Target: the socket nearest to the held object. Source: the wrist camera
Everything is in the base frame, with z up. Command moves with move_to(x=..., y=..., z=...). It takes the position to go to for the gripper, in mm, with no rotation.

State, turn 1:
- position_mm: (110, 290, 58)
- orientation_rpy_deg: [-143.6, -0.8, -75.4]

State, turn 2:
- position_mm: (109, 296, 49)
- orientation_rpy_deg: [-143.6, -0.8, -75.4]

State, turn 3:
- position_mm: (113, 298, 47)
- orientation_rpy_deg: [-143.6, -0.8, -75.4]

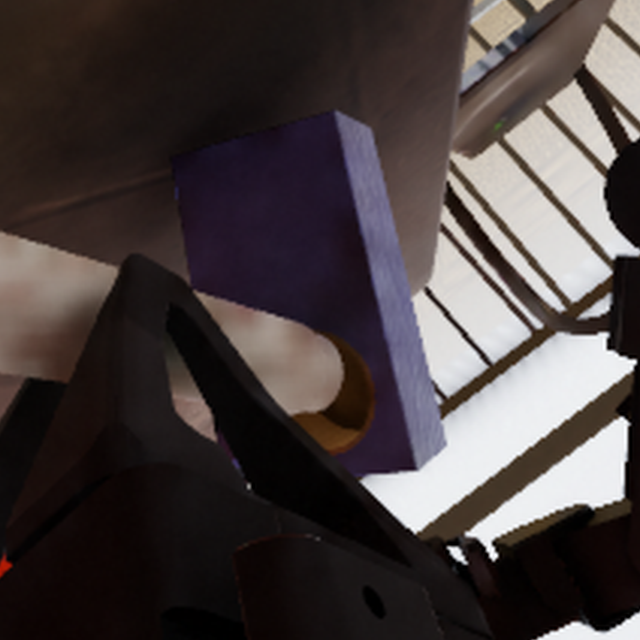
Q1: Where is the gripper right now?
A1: (113, 298, 47)
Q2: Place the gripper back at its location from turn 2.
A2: move_to(x=109, y=296, z=49)
